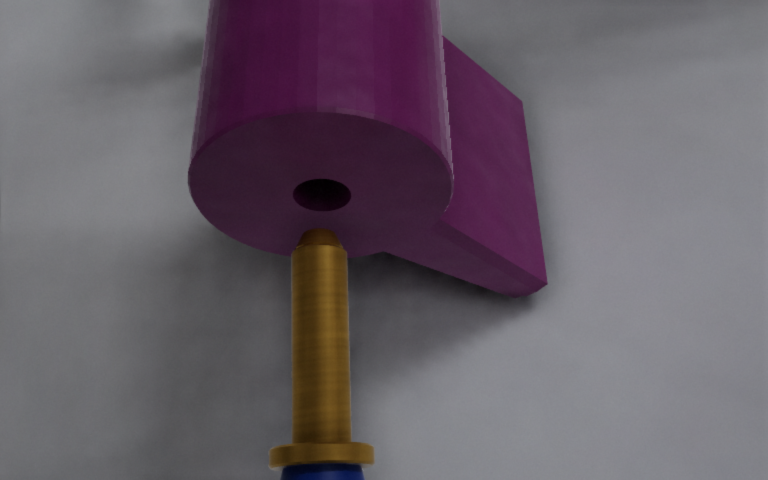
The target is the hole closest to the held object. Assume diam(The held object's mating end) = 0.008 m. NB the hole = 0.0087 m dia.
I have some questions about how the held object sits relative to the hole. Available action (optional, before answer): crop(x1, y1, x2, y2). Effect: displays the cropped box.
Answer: crop(90, 90, 480, 480)
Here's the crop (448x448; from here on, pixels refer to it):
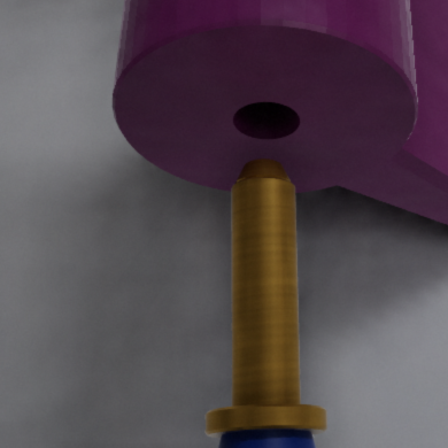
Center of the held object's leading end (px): (263, 164)
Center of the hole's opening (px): (266, 121)
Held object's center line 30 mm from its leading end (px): (266, 406)
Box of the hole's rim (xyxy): [233, 102, 299, 139]
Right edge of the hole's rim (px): (300, 122)
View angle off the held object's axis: 70°
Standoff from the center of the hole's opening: 6.4 mm
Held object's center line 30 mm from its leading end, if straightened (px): (258, 396)
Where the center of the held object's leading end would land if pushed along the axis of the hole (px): (264, 121)
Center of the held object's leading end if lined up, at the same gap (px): (265, 163)

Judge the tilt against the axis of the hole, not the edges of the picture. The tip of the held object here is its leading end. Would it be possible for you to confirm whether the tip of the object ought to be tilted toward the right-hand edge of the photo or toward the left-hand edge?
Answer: It ought to be tilted toward the right-hand edge.

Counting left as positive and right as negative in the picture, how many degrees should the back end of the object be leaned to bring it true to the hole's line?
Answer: 2°

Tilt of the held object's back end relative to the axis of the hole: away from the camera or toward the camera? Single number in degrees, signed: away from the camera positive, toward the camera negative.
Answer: 11
